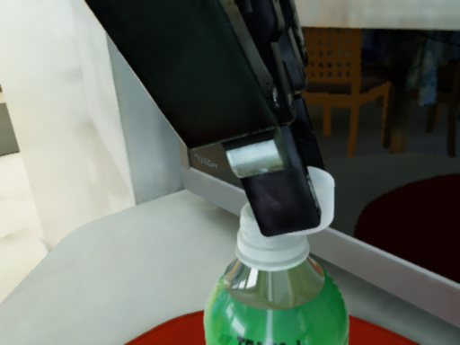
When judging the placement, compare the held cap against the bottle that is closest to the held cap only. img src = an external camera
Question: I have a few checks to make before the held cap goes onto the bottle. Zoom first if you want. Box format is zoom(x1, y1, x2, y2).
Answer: zoom(170, 115, 400, 345)
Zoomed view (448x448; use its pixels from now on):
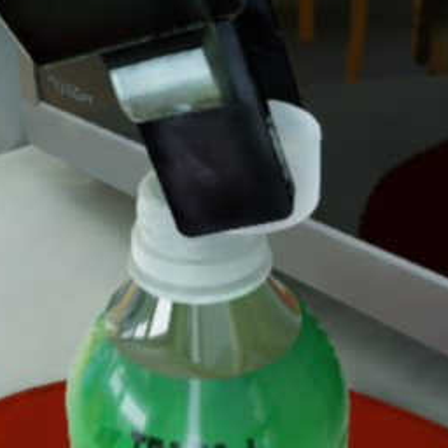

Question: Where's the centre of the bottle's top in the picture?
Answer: [196, 184]

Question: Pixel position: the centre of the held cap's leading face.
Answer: [241, 197]

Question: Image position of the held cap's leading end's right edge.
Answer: [318, 196]

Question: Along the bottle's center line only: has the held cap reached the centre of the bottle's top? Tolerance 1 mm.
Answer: No

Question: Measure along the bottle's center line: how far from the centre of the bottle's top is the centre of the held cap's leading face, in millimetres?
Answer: 3.6 mm

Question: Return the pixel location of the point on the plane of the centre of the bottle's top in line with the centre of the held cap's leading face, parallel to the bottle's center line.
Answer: [242, 212]

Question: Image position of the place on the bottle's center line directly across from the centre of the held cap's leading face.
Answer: [195, 169]

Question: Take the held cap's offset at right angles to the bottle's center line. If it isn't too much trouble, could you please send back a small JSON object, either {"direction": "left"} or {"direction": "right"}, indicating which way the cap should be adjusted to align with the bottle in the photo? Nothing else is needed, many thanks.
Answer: {"direction": "left"}

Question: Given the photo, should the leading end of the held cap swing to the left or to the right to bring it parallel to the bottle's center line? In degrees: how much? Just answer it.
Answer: 1.0° right

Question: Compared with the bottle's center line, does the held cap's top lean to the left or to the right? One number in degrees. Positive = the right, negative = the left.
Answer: 1.0

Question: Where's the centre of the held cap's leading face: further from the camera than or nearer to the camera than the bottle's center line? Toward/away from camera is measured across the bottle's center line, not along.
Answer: Nearer
